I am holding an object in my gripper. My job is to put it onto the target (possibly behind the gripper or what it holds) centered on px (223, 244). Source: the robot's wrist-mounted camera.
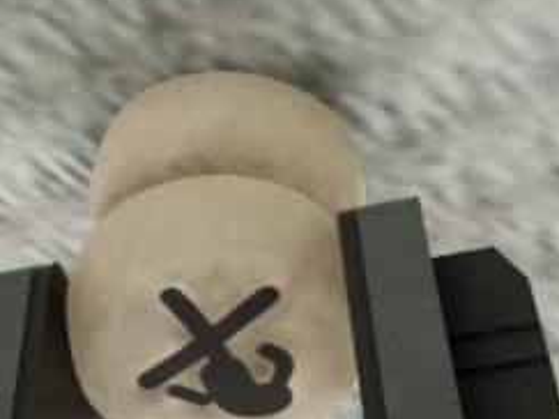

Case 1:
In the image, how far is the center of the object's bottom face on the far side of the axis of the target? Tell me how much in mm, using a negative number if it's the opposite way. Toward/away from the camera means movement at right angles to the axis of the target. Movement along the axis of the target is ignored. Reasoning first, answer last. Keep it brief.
Leading end at (214, 273), target at (223, 244)
Gap along the axis ≈ 8.0 mm
Pushed straight on, it lands at (221, 201)
Its miss has a component of 42.0 px to the near side
Scale that way ≈ 7.2 px/mm
Offset = 42.0 / 7.2 = 5.8 mm
Answer: -5.8
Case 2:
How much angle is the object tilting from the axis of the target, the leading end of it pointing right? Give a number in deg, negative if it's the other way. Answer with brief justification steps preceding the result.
Leading end at (214, 273)
10 mm back along its center line: (219, 358)
If it were straight, that would be at (203, 368)
The difference has a component of 14.5 px right
At about 12.28 px/mm, that's 14.5 / 12.28 = 1.2 mm
Its tail end leans asin(1.2 / 10) = 7° that way, so its leading end points left
Answer: -7
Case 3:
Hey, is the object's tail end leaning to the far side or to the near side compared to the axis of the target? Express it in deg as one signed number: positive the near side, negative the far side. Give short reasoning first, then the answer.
If it were straight, the object would be seen about 52° from end-on
It's seen about 44° from end-on
Its tail end leans 52 - 44 = 8° to the near side, so its leading end points to the far side
Answer: 8
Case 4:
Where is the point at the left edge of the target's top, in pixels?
(91, 229)
